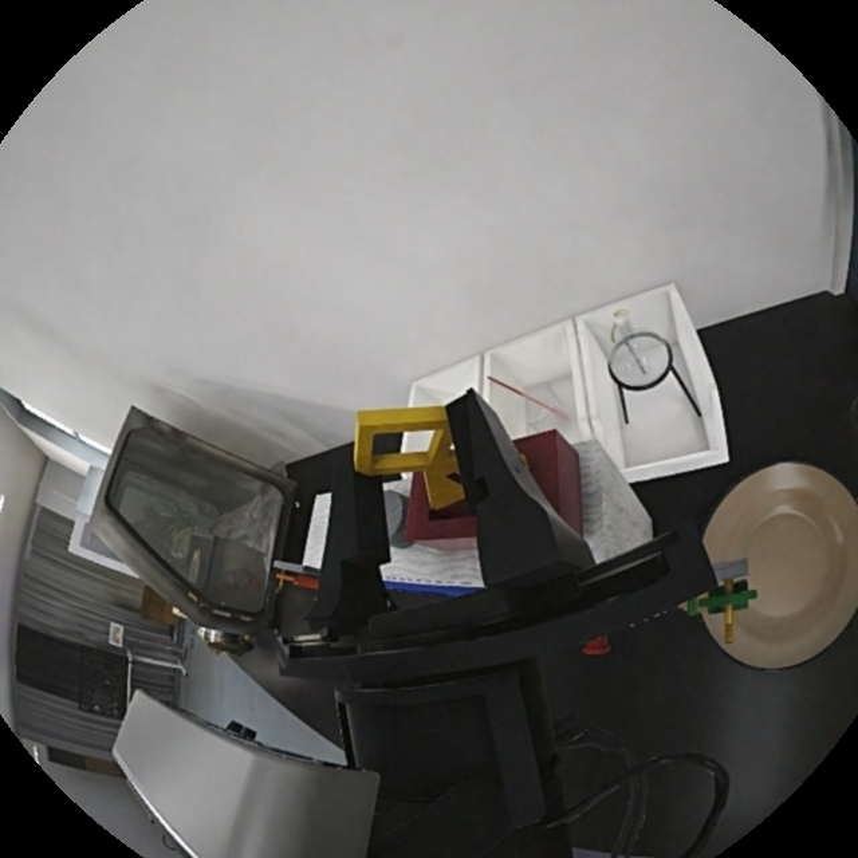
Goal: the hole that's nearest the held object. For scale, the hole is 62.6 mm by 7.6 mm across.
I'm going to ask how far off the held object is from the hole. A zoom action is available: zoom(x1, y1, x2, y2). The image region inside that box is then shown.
zoom(270, 290, 590, 610)
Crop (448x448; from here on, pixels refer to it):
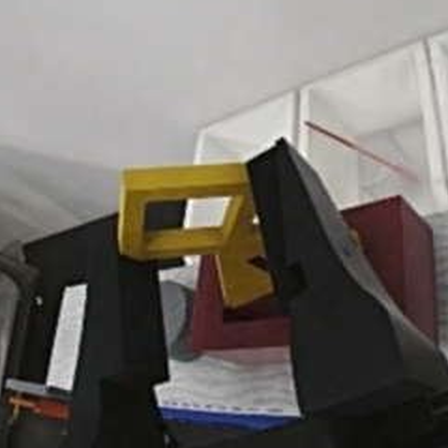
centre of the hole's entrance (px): [278, 309]
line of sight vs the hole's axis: 39 deg

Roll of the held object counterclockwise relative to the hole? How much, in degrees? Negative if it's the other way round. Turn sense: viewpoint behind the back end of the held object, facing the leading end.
17

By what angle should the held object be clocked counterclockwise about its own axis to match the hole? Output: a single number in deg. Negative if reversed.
-17
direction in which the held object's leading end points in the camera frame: [0.55, 0.36, 0.75]
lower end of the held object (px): [294, 273]
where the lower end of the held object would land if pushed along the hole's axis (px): [300, 277]

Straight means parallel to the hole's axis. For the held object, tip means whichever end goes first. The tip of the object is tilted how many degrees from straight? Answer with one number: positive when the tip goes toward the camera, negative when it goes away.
-9°
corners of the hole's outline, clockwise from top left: [223, 307], [344, 290], [344, 309], [221, 323]
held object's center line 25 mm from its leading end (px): [265, 257]
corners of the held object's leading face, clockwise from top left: [232, 293], [358, 235], [364, 250], [235, 308]
